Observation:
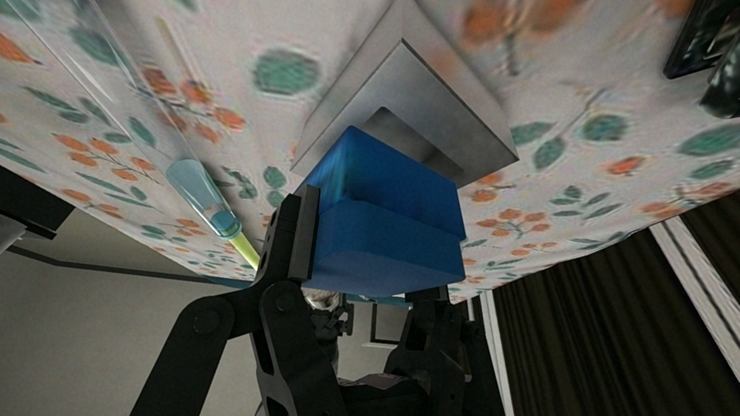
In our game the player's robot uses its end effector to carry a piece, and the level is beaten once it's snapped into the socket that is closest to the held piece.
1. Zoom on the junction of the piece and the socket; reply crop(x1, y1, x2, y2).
crop(270, 0, 650, 380)
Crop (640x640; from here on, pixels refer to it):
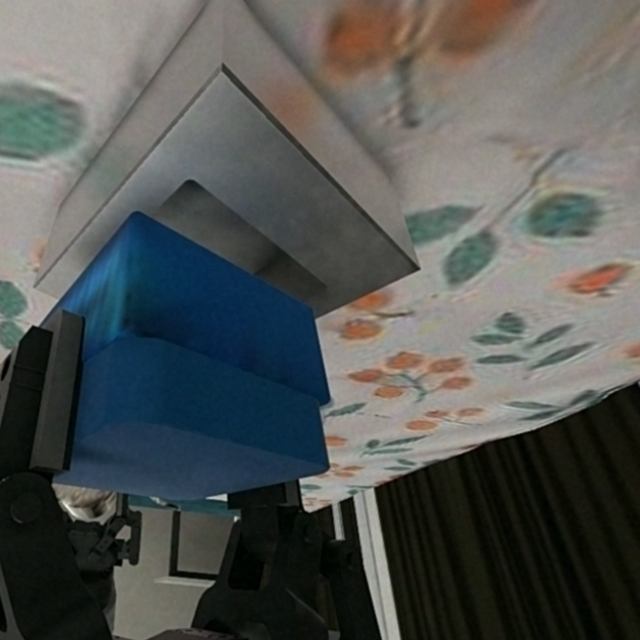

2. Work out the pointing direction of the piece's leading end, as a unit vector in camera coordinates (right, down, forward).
[0.01, -0.87, 0.49]

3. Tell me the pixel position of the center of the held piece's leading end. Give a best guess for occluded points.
[168, 317]

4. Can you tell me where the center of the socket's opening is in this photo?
[198, 288]

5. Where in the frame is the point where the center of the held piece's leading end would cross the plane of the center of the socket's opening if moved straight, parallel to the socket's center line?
[173, 267]

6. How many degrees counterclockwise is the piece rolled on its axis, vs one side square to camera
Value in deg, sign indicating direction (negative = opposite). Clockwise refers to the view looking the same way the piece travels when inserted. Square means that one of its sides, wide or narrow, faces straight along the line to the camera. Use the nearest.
-35.4

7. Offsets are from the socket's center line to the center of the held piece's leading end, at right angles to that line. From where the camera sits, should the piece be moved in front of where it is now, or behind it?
behind

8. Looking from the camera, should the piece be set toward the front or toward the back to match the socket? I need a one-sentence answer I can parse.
It should be set toward the back.

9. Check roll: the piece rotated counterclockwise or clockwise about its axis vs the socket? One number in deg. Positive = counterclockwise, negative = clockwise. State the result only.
2.9

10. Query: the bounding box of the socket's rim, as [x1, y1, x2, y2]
[76, 176, 331, 354]

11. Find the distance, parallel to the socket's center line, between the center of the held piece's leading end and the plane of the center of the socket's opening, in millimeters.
21.3 mm

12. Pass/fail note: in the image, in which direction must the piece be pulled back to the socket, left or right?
Right

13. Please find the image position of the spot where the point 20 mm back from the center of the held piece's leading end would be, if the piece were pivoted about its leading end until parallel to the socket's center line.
[162, 372]

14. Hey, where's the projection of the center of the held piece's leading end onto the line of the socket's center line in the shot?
[196, 337]

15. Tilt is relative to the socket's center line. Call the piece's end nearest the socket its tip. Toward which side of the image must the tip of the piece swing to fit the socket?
Right

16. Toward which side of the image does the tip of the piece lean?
Left

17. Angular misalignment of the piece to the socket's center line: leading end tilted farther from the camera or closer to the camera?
closer

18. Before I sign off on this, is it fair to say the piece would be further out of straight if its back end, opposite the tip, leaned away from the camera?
Yes
